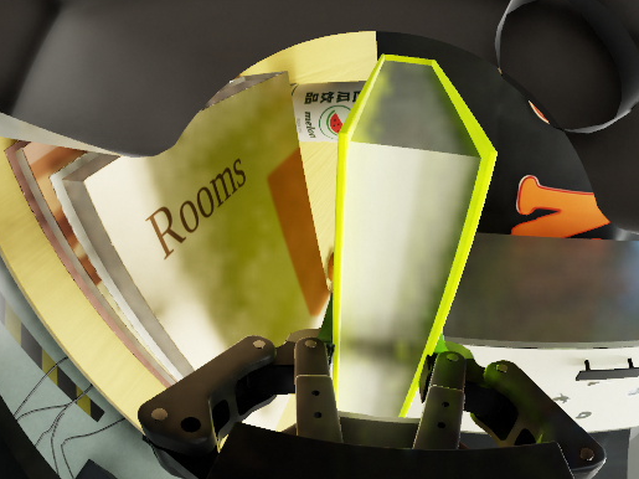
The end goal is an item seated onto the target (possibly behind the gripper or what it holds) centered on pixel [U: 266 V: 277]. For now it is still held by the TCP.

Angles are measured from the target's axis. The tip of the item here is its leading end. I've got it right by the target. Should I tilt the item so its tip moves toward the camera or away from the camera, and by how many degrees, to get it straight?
Tip away from the camera, 12.9°
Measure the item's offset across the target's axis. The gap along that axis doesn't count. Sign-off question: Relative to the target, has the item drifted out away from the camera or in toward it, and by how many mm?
Out away from the camera, 8.3 mm
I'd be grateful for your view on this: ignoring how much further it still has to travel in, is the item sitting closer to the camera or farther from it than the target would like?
farther
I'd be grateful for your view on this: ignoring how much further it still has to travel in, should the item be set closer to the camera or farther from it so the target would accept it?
closer
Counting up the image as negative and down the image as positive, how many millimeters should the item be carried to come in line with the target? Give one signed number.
+18.8 mm
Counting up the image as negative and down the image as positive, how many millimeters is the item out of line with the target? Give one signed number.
-18.8 mm
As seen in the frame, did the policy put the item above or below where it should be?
Above
